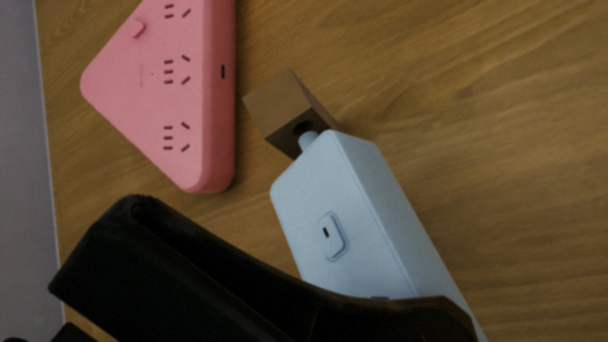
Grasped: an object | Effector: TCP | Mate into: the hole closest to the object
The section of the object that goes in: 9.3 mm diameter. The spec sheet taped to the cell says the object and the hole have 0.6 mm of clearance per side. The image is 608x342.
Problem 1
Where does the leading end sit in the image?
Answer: (307, 137)
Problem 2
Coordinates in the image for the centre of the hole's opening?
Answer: (303, 127)
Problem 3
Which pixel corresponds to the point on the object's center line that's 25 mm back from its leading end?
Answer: (329, 182)
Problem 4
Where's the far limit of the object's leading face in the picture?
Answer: (310, 142)
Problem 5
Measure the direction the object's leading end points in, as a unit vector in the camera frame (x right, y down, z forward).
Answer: [-0.35, -0.77, 0.53]
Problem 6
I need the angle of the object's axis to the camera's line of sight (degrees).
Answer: 54.8
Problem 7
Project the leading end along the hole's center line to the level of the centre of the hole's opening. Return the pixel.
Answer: (304, 132)
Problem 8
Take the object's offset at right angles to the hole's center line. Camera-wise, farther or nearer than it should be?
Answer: Farther
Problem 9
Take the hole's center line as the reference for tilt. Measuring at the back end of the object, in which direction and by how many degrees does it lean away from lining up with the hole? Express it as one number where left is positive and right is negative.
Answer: +3.0°
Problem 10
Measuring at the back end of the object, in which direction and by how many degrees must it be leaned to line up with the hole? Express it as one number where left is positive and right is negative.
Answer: -3.0°
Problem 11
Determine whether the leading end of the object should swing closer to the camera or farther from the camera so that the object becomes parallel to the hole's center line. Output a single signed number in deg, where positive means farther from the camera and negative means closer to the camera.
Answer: -9.4
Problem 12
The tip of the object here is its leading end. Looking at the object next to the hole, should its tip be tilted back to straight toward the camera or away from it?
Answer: Its tip should be tilted back toward the camera.
